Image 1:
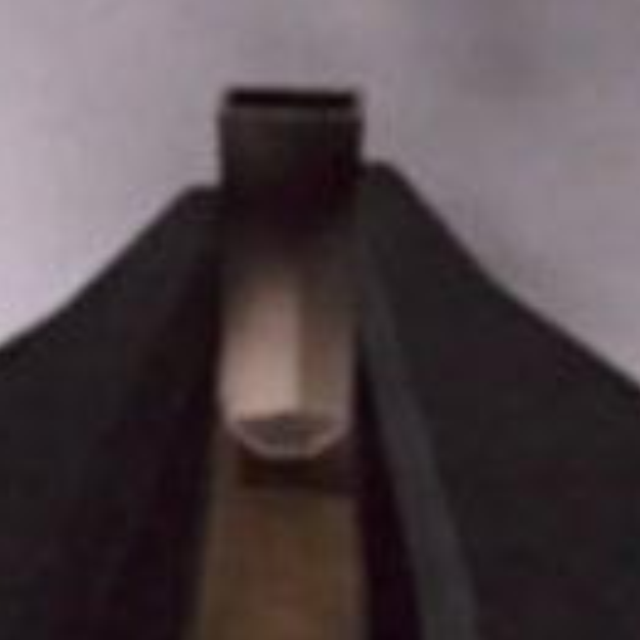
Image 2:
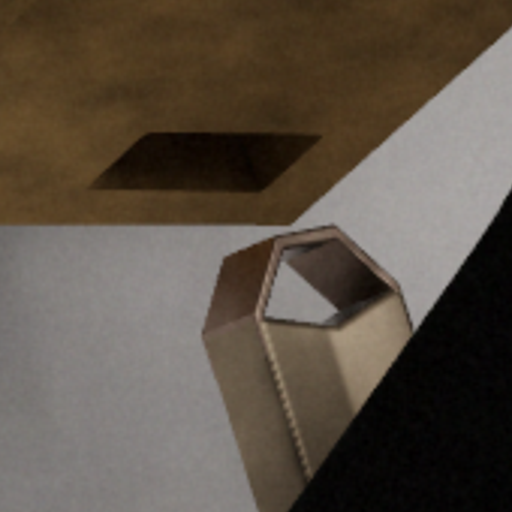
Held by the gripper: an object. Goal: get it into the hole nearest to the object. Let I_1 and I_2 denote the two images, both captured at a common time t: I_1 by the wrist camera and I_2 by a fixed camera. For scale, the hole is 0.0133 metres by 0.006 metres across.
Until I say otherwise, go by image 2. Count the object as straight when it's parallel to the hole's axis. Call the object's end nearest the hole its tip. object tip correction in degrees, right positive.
-5

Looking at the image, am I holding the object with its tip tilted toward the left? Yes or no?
No

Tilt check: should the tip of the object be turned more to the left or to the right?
left

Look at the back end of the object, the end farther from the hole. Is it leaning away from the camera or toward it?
Away

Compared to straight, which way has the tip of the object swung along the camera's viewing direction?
Toward the camera

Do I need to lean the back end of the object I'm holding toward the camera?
Yes.

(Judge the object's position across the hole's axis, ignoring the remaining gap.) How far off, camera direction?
1.7 mm too far from the camera.

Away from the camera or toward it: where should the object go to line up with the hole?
Toward it

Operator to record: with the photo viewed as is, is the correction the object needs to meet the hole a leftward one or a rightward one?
Leftward

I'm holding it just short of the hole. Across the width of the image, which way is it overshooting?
To the right.
